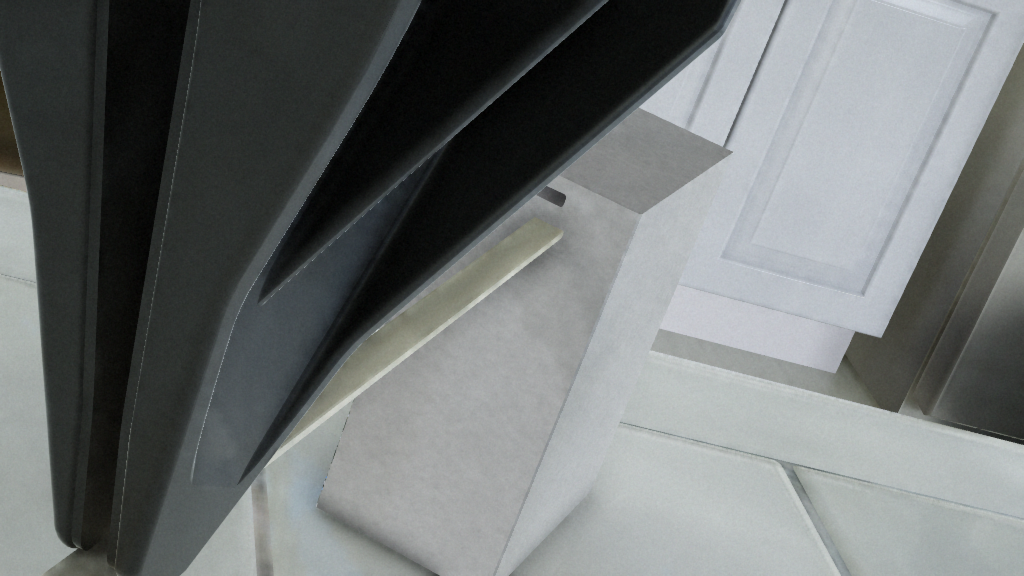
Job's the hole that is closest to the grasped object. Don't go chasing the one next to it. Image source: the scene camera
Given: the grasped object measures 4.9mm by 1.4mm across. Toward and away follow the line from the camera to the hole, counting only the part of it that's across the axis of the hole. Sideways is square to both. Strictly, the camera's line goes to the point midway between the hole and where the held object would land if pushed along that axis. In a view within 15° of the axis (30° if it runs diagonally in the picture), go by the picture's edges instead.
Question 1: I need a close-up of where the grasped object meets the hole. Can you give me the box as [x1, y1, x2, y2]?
[430, 130, 610, 310]
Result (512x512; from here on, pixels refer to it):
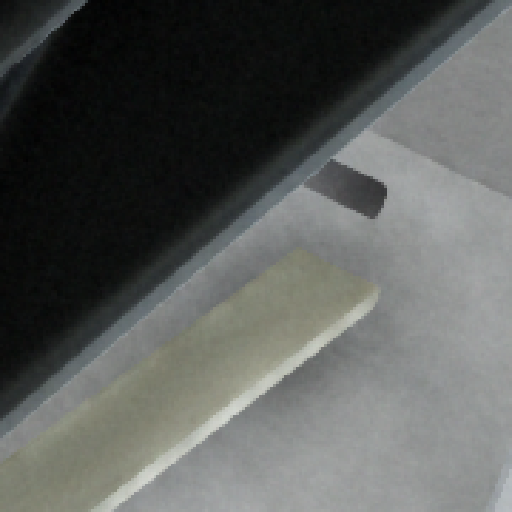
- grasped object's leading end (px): (334, 278)
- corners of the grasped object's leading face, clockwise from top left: (295, 246), (381, 287), (373, 310), (287, 268)
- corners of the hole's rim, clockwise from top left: (295, 140), (390, 186), (376, 221), (282, 175)
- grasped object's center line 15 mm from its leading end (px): (211, 371)
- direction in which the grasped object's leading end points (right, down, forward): [0.40, -0.32, 0.86]
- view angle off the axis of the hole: 24°
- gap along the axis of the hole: 7.1 mm
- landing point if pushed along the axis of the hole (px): (384, 247)

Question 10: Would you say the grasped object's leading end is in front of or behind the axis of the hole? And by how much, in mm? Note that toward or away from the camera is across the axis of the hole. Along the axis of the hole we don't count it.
in front, 0.5 mm

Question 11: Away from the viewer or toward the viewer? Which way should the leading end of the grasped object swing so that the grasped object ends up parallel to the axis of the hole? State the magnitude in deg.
away, 4°

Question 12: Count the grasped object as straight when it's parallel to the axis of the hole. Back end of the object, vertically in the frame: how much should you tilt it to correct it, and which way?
3°, up

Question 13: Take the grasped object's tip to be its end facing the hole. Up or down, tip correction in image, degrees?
Down 3°
